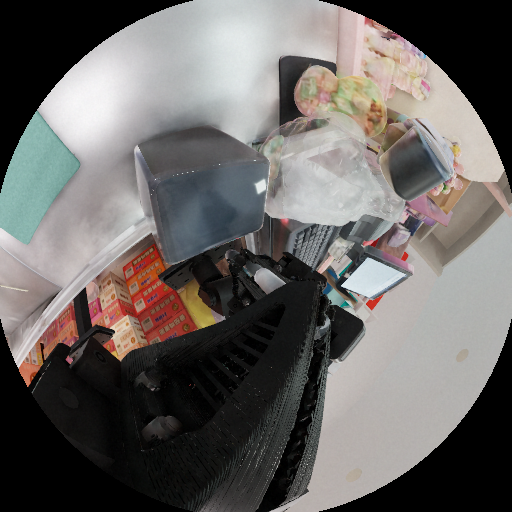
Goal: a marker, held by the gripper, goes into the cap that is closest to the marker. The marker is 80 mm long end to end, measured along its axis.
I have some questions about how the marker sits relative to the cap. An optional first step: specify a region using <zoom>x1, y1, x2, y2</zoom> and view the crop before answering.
<zoom>180, 210, 280, 310</zoom>
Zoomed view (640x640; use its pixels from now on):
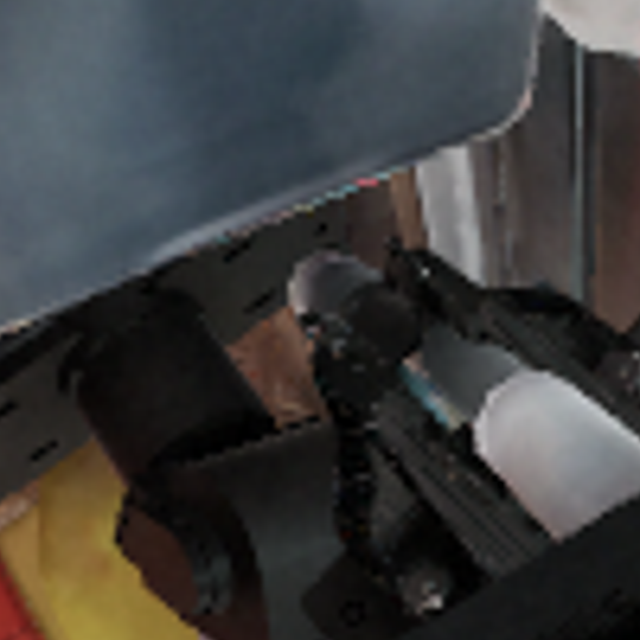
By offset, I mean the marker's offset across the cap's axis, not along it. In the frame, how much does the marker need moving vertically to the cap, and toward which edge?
1.6 mm, toward the top edge
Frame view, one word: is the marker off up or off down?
down
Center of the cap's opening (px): (381, 328)
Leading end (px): (452, 352)
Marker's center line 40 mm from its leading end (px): (595, 488)
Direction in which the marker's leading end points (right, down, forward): [-0.31, -0.23, 0.92]
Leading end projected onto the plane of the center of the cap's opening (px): (430, 338)
